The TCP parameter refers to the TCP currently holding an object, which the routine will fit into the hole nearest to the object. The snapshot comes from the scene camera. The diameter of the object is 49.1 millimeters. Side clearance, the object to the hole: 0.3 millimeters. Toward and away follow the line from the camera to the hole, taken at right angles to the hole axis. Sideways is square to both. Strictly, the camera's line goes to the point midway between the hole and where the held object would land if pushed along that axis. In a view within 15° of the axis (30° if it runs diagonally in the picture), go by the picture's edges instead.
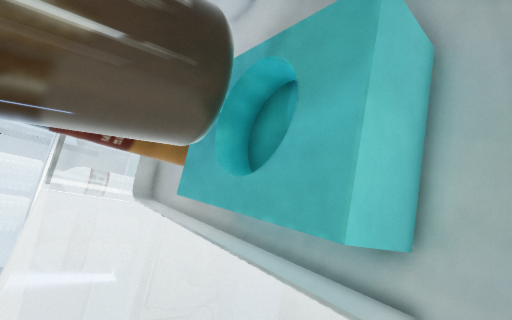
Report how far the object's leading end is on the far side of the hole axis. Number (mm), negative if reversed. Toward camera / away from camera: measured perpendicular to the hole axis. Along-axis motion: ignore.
6.2

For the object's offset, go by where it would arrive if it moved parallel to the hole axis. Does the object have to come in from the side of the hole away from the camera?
Yes

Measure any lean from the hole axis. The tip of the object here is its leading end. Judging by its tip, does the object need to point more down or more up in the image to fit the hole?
down

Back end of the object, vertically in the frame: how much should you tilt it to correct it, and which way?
9°, up
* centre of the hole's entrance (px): (249, 115)
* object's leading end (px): (203, 81)
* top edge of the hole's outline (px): (277, 55)
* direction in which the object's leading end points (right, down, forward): [0.80, 0.11, 0.59]
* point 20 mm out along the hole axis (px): (205, 94)
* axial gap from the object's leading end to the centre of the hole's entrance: 20.1 mm
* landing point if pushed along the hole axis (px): (246, 103)
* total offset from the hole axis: 7.4 mm
